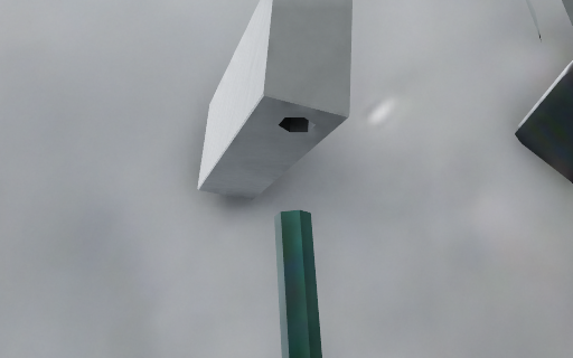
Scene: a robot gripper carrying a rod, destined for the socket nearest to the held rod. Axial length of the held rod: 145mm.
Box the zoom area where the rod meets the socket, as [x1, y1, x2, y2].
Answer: [150, 68, 440, 358]
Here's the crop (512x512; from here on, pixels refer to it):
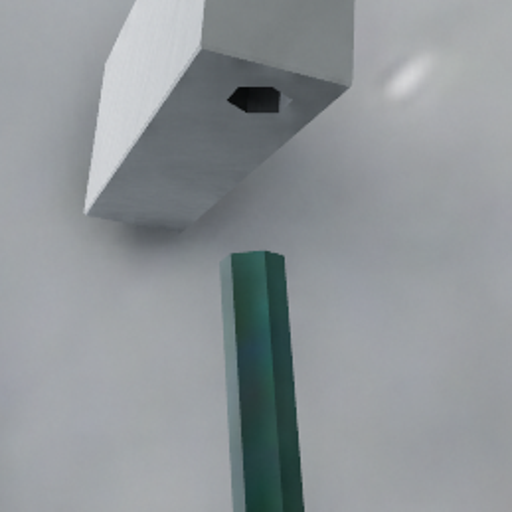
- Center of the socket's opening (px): (259, 100)
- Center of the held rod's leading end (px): (251, 258)
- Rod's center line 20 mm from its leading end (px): (262, 428)
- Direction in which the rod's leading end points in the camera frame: [-0.06, -0.95, 0.31]
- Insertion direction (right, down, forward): [0.07, -0.94, 0.34]
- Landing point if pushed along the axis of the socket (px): (262, 101)
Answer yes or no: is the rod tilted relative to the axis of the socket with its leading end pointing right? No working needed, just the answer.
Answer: No
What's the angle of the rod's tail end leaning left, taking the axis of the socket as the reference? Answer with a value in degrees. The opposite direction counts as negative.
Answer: -7
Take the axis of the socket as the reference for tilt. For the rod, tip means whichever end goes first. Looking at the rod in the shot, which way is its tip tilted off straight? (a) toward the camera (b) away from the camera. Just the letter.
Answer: a
